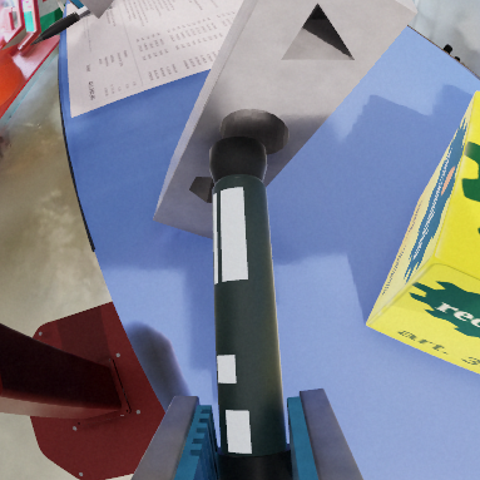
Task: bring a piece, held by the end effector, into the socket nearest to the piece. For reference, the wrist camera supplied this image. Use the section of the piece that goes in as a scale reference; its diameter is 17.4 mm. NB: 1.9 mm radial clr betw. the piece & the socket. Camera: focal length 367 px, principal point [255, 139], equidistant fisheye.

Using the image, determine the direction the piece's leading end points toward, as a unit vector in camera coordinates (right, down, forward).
[-0.06, -0.82, 0.56]
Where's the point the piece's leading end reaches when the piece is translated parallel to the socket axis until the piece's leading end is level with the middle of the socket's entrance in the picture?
[238, 143]
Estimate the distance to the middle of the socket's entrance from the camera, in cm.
11.2 cm
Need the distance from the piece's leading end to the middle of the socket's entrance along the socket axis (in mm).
1.3
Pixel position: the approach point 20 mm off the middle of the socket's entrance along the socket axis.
[245, 188]
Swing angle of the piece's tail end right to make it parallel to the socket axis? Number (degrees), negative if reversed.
-11
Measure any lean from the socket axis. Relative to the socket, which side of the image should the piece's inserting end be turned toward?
Right
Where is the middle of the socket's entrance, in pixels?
[254, 133]
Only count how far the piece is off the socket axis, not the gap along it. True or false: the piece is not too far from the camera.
False
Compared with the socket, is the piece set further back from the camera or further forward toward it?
Further back
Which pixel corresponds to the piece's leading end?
[237, 147]
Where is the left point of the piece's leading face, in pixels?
[211, 146]
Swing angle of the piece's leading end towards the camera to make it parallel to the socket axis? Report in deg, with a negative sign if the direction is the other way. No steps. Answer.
-5
